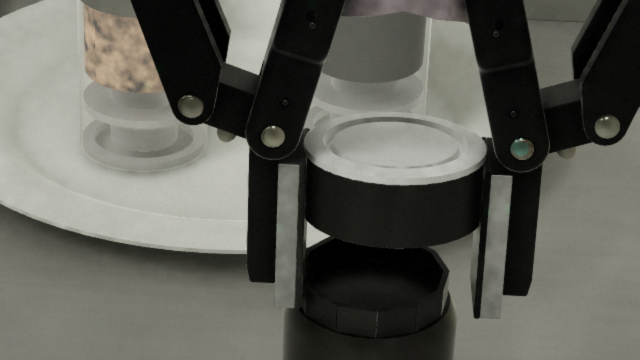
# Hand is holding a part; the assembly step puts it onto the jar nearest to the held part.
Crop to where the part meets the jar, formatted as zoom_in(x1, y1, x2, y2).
zoom_in(270, 10, 620, 360)
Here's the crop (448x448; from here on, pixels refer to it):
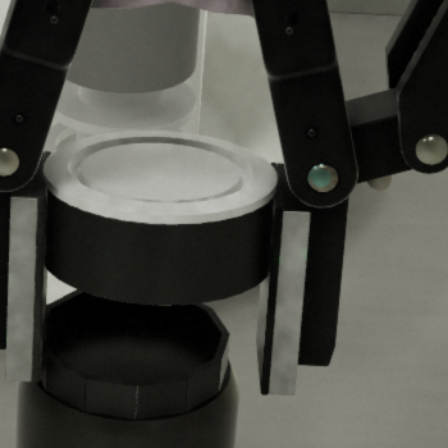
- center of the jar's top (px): [131, 332]
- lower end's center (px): [156, 257]
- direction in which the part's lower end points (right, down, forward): [-0.03, 0.93, 0.38]
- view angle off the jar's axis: 58°
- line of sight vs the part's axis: 67°
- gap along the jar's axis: 0.0159 m
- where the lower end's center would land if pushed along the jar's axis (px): [151, 333]

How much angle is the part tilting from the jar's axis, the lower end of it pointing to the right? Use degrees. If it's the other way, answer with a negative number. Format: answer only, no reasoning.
1

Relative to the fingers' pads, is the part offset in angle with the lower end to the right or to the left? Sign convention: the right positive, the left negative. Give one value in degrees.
0

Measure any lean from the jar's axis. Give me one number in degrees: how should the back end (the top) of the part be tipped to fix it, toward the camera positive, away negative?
+6°
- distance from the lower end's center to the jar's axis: 0.0036 m
